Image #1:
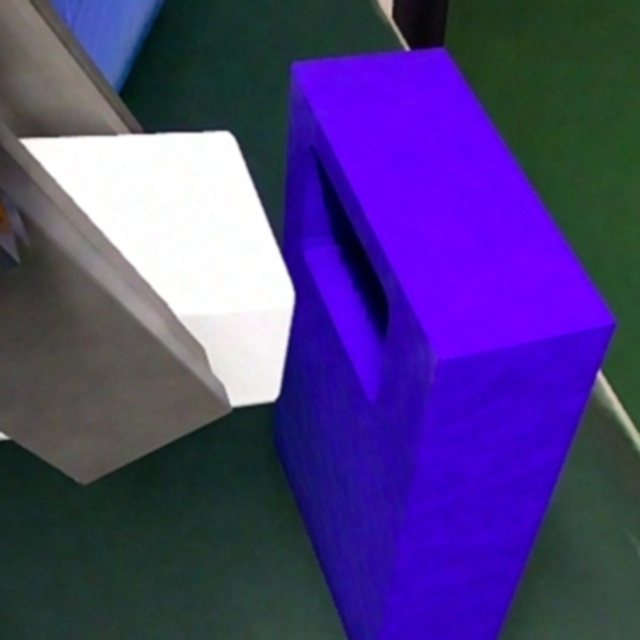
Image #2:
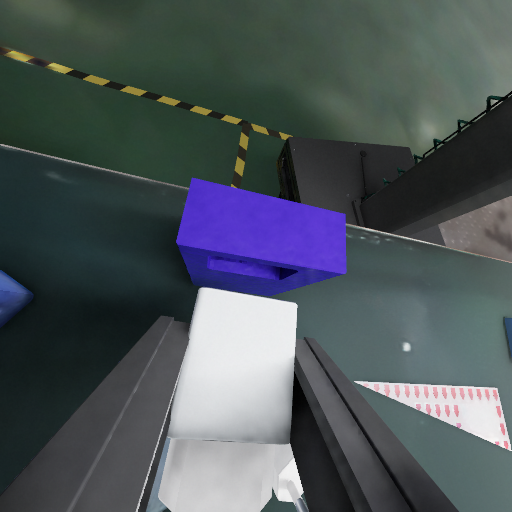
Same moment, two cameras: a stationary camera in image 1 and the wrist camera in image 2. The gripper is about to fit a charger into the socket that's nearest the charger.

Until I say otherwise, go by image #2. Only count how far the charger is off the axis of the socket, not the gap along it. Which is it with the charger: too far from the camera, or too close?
Too close to the camera, 4.5 mm.
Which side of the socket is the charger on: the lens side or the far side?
the lens side
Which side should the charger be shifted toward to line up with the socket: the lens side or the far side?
the far side
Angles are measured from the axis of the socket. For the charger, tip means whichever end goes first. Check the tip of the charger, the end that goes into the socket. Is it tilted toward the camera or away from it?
Away from it
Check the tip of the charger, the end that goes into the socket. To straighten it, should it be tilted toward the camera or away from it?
Toward the camera
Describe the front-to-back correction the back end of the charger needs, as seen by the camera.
Leaning away from the camera
